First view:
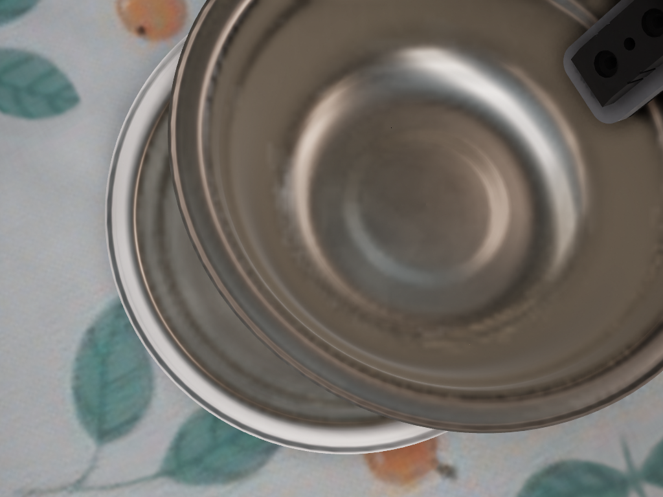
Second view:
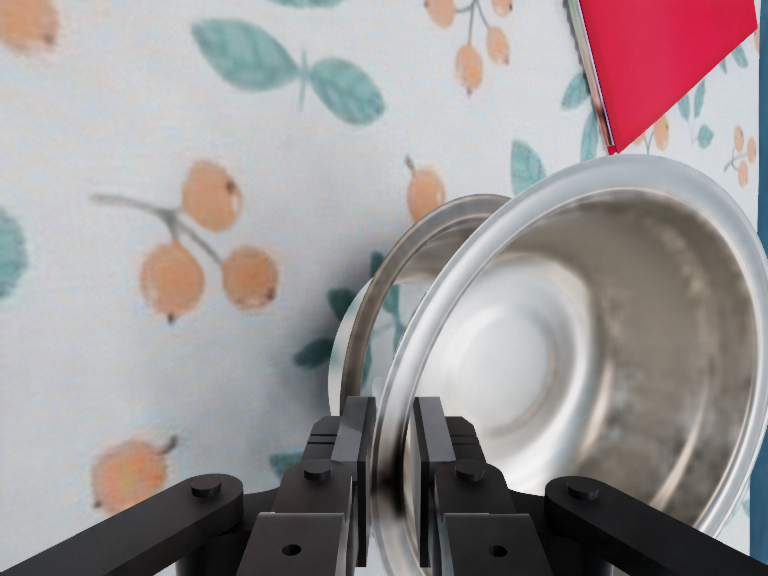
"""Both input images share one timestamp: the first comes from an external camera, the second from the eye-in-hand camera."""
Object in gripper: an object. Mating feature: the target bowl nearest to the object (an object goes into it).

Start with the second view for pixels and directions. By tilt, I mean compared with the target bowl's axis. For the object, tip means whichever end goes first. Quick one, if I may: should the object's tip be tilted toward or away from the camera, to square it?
Toward
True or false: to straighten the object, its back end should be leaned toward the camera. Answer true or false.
false
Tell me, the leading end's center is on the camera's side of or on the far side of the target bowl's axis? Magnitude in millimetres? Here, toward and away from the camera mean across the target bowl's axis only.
Camera's side, 20 mm
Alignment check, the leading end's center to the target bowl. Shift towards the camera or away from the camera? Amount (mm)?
Away, 20 mm
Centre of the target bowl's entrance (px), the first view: x=345, y=210
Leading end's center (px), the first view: x=424, y=205
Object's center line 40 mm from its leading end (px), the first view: x=461, y=145
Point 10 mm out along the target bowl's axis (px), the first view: x=345, y=206
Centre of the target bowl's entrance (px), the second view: x=490, y=384
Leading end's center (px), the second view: x=500, y=371
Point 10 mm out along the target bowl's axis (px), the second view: x=513, y=389
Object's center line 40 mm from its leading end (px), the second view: x=595, y=419
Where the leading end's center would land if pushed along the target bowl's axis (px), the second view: x=455, y=363
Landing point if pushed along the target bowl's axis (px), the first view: x=420, y=214
